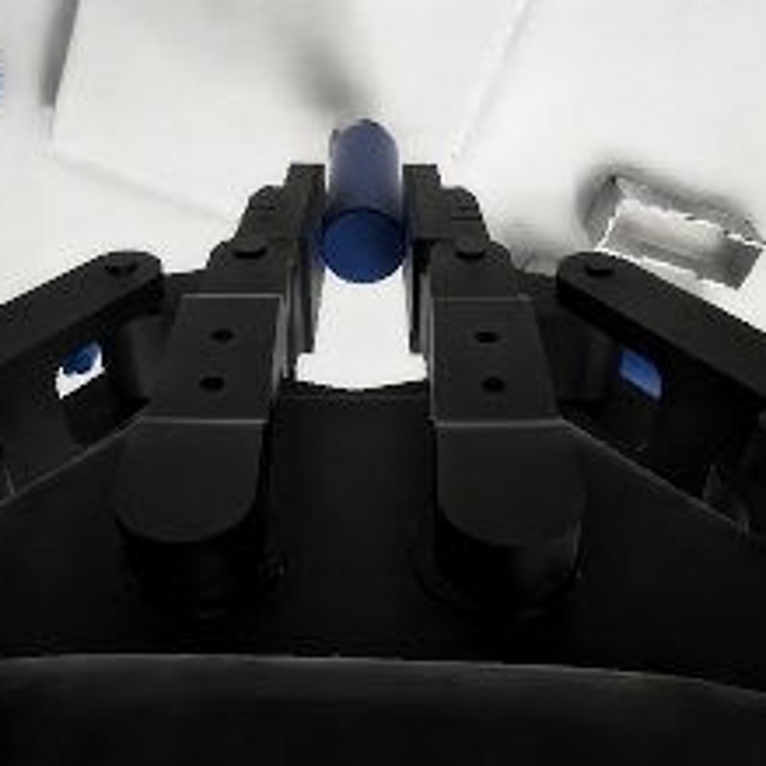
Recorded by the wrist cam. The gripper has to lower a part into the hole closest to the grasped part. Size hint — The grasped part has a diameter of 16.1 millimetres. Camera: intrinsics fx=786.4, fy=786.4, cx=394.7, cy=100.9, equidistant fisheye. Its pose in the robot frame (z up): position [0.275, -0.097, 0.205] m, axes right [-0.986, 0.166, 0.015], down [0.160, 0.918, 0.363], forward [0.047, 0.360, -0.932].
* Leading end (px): (365, 154)
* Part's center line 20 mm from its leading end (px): (364, 186)
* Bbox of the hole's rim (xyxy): [327, 119, 392, 177]
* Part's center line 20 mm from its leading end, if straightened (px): (363, 193)
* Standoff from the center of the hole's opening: 13 mm
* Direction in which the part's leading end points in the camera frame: [-0.03, -0.29, 0.96]

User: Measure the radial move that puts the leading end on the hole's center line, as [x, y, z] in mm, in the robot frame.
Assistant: [2.4, 4.0, 0.0]

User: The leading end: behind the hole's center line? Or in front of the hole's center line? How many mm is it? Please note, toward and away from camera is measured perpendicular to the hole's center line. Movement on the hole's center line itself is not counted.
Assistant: 4 mm in front

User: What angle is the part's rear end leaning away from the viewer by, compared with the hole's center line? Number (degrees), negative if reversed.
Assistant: -4.5

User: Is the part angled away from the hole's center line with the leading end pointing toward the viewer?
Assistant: No
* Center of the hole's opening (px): (360, 149)

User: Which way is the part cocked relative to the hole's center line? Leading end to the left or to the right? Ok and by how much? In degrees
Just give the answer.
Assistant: 0.4 degrees left
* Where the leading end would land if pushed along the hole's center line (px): (366, 133)

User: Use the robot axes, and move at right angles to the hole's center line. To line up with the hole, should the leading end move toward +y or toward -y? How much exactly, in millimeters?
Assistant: 4 mm +y

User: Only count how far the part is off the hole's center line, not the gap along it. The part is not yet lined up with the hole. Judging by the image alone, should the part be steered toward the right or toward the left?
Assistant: Toward the left

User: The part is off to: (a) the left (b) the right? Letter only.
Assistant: b
